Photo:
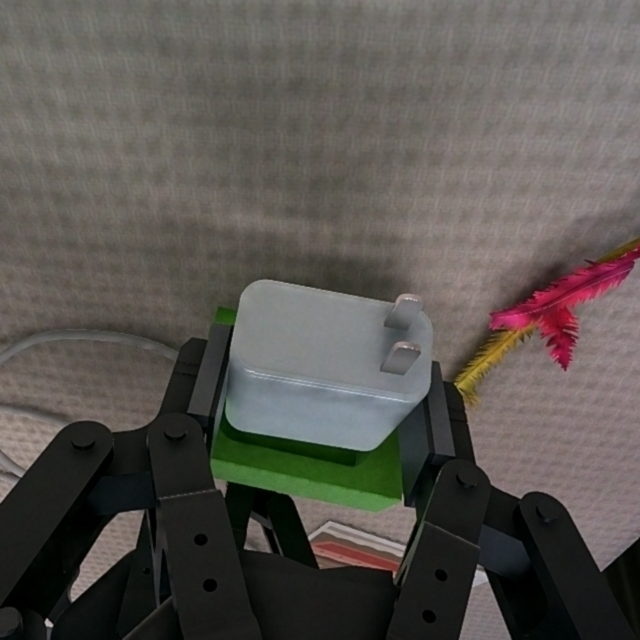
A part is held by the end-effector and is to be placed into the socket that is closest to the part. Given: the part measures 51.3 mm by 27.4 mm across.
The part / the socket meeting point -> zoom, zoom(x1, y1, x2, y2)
zoom(120, 210, 450, 540)
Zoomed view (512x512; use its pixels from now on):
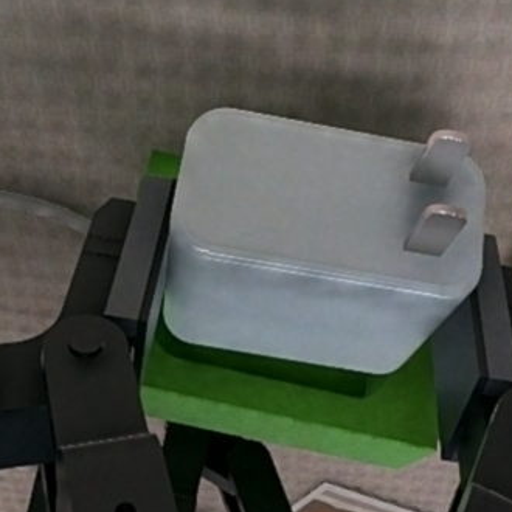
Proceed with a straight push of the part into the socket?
No. Tilt the part's tail end 4 degrees right, pivoting on its leading end. Turn it 2 degrees clockwise, as seen from its tail end. Then slide it straight in.
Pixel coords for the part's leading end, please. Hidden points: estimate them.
(291, 297)
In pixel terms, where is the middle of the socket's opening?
(279, 314)
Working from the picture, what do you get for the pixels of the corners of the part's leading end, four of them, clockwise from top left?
(182, 217), (414, 258), (404, 380), (158, 339)
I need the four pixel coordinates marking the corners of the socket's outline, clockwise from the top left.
(176, 226), (400, 280), (384, 404), (146, 351)
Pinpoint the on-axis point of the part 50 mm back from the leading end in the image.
(333, 202)
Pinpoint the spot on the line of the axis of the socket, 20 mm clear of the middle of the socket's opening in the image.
(298, 287)
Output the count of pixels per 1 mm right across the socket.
4.4
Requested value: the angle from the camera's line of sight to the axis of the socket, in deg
19 degrees
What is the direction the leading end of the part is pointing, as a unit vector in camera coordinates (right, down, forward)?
[-0.16, 0.43, 0.89]
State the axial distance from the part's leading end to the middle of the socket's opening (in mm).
13 mm
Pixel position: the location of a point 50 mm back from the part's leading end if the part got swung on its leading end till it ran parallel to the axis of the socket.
(354, 210)
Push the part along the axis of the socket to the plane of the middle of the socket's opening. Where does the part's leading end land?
(279, 314)
